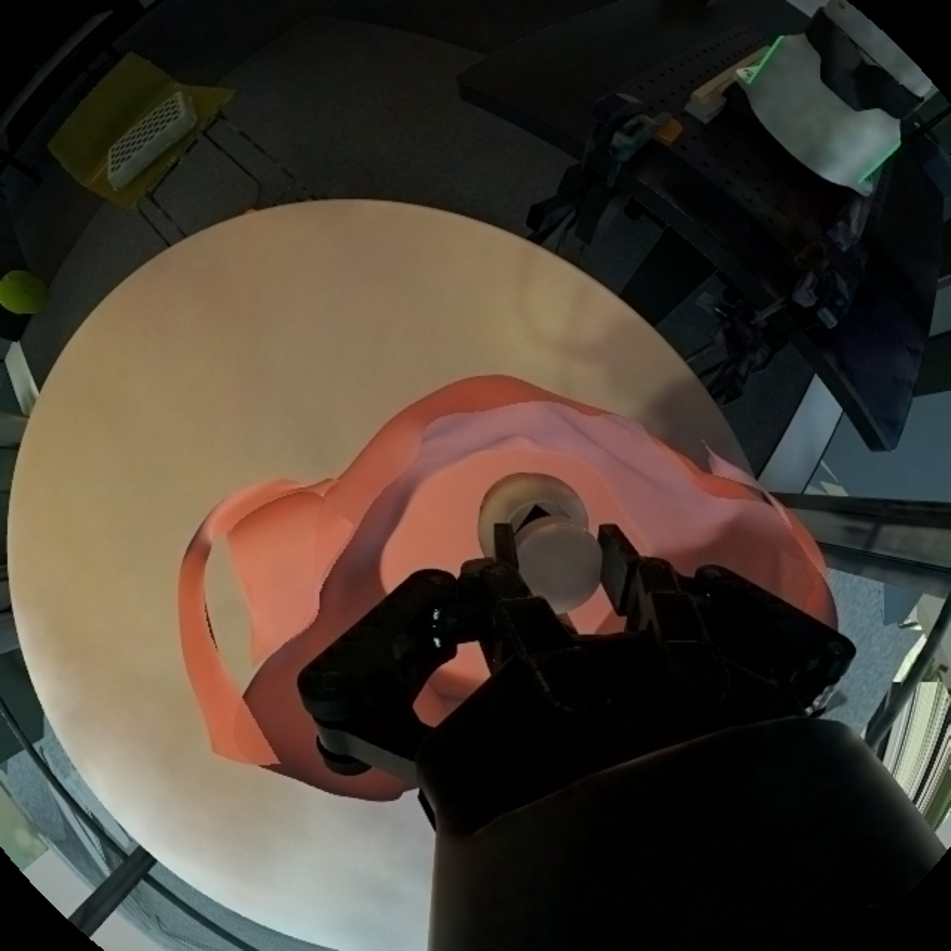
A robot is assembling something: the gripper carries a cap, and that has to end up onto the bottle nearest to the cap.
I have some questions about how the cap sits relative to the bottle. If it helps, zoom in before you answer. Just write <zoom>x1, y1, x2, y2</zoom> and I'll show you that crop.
<zoom>440, 460, 630, 650</zoom>
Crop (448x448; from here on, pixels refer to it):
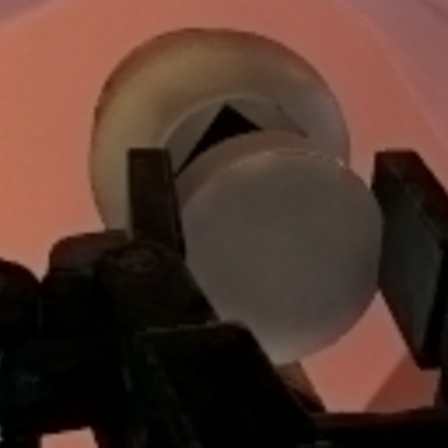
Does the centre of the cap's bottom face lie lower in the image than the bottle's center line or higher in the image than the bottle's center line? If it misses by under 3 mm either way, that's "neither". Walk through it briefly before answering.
Leading end at (262, 237), bottle at (238, 183)
Gap along the axis ≈ 6.3 mm
Pushed straight on, it lands at (256, 230)
Its miss has a component of 47.2 px toward the bottom of the picture
Scale that way ≈ 5.41 px/mm
Offset = 47.2 / 5.41 = 8.7 mm
=> Lower
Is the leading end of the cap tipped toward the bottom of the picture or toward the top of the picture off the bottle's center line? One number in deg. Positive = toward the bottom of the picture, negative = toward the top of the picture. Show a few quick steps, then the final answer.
Leading end at (262, 237)
10 mm back along its center line: (275, 258)
If it were straight, that would be at (271, 250)
The difference has a component of 9.3 px toward the bottom of the picture
At about 5.82 px/mm, that's 9.3 / 5.82 = 1.6 mm
Its rear end leans asin(1.6 / 10) = 9° that way, so its leading end points toward the top of the picture
=> -9
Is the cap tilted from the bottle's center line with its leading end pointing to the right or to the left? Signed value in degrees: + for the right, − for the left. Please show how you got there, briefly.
Leading end at (262, 237)
10 mm back along its center line: (275, 258)
If it were straight, that would be at (271, 250)
The difference has a component of 4.9 px to the right
At about 5.86 px/mm, that's 4.9 / 5.86 = 0.8 mm
Its rear end leans asin(0.8 / 10) = 5° that way, so its leading end points to the left
=> -5
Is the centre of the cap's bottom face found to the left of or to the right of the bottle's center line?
Right
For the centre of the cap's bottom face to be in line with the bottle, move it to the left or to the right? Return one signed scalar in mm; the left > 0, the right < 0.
3.6
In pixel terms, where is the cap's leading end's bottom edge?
(254, 335)
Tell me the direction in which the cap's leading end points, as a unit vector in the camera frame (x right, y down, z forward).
[-0.06, -0.17, 0.98]
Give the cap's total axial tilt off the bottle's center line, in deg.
10
